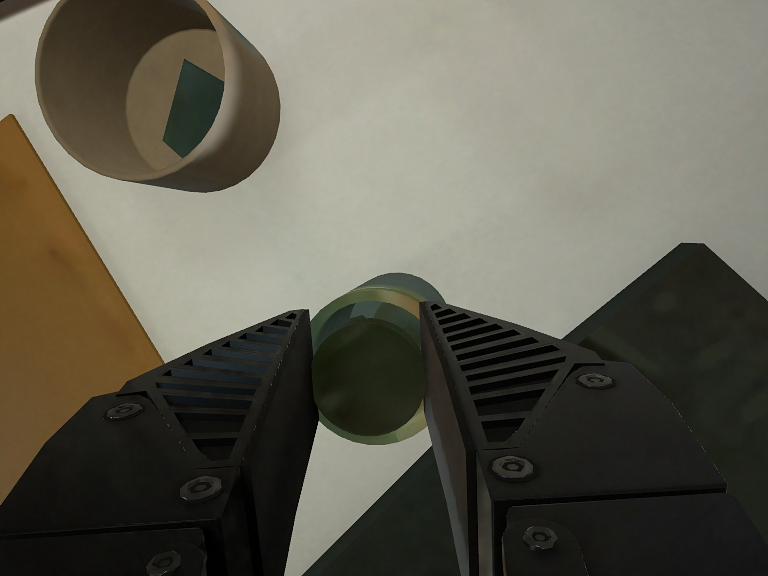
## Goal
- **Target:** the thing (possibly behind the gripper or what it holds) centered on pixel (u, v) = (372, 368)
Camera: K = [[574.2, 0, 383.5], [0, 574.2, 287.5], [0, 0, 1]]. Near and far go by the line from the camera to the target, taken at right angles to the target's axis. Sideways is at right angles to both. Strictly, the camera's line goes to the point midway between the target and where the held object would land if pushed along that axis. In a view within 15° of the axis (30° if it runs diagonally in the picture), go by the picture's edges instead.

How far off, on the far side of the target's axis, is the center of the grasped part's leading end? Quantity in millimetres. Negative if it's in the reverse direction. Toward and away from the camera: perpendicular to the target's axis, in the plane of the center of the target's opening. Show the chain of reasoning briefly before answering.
Leading end at (370, 372), target at (372, 368)
Gap along the axis ≈ 4.4 mm
Pushed straight in, it lands at (372, 368)
Its miss has a component of 0.8 px closer to the camera
Scale that way ≈ 4.06 px/mm
Offset = 0.8 / 4.06 = 0.2 mm
So: -0.2

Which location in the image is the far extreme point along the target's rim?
(340, 426)

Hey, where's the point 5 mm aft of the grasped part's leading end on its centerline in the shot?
(367, 379)

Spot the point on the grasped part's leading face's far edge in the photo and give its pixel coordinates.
(344, 418)

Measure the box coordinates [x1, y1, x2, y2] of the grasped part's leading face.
[315, 317, 426, 425]

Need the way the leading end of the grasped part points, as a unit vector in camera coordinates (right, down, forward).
[0.10, -0.15, 0.98]

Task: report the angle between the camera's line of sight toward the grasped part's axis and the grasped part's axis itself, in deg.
19

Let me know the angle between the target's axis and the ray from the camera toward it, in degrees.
15

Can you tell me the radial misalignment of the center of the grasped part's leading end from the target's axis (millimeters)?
0.2
